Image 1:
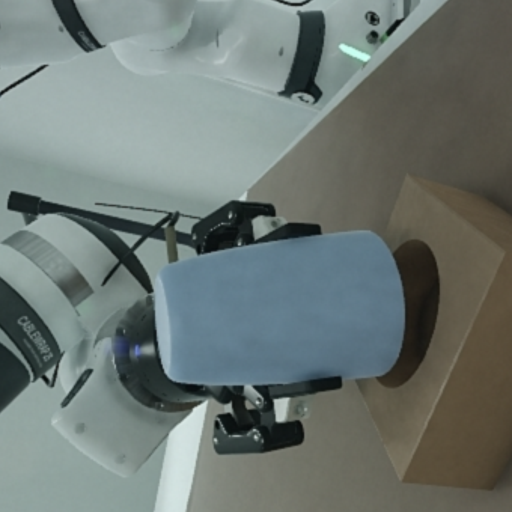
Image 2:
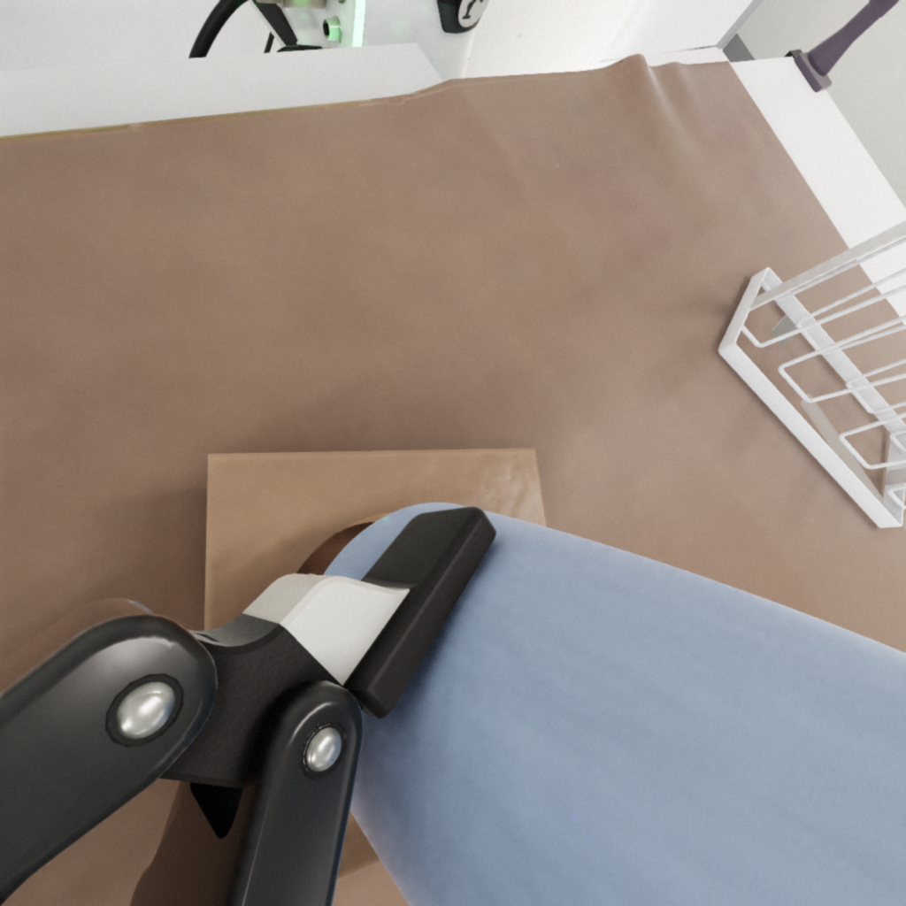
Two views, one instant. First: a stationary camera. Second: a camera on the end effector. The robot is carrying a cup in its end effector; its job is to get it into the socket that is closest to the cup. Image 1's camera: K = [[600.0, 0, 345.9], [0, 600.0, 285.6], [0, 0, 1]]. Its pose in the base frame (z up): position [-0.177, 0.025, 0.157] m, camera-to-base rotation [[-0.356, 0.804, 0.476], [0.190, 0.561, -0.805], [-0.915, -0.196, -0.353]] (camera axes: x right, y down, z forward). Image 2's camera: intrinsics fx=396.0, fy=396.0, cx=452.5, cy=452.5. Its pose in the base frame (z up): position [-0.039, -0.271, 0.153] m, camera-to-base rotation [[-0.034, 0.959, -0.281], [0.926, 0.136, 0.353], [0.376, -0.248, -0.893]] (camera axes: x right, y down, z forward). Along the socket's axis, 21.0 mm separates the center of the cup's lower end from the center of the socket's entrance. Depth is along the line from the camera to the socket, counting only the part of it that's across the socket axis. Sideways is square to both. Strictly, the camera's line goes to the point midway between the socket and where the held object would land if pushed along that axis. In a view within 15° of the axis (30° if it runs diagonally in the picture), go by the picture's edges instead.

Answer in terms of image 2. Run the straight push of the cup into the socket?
Not yet. Swing the cup's back end 4° up in the image and 16° toward the camera, pivoting on its leading end. Shift the cup 4.1 mm down in the image. Then push it straight in.
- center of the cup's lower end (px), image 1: (368, 303)
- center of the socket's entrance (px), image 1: (399, 312)
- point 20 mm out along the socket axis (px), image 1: (367, 306)
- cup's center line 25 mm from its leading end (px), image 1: (326, 307)
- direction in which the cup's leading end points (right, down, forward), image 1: [0.90, -0.08, 0.42]
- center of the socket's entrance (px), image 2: (403, 634)
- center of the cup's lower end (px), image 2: (430, 633)
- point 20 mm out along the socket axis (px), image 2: (421, 645)
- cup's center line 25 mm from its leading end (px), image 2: (480, 668)
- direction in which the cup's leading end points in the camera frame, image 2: [-0.55, 0.03, 0.83]
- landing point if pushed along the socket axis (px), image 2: (410, 623)
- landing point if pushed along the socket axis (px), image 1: (403, 310)
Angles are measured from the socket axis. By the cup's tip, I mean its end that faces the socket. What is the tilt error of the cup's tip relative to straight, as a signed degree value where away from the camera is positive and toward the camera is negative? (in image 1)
+5°
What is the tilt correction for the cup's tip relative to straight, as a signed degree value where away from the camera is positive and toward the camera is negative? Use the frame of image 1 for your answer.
-5°
